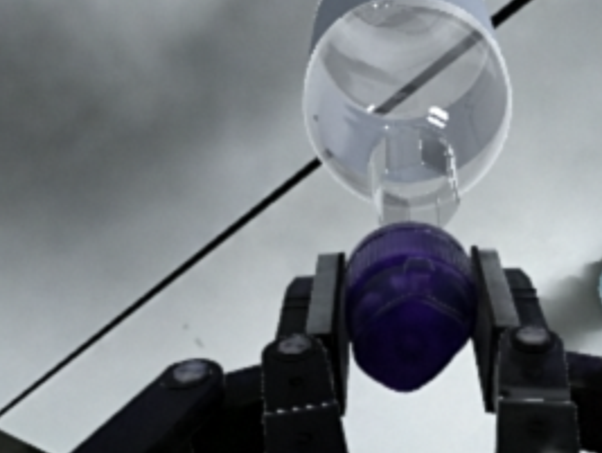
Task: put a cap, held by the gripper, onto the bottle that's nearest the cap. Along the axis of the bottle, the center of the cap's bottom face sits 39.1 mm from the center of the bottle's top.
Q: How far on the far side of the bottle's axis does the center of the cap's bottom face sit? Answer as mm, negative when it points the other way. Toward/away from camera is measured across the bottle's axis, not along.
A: -3.2

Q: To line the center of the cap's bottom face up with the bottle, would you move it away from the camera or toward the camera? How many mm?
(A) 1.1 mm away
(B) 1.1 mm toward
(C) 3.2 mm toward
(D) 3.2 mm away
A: D

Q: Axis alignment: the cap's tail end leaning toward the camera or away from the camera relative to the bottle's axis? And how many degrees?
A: toward, 11 degrees

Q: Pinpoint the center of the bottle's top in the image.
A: (414, 200)

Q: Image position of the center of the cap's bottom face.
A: (408, 280)

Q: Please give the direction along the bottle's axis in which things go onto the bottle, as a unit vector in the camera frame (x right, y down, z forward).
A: [-0.05, -0.64, 0.77]

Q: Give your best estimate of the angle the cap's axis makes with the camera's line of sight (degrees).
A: 29 degrees

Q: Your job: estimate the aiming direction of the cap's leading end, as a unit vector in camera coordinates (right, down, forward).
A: [-0.04, -0.48, 0.88]

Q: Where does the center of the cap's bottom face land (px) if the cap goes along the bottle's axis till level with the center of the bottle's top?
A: (403, 192)

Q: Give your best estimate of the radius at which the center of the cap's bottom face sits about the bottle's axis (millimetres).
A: 4.3 mm
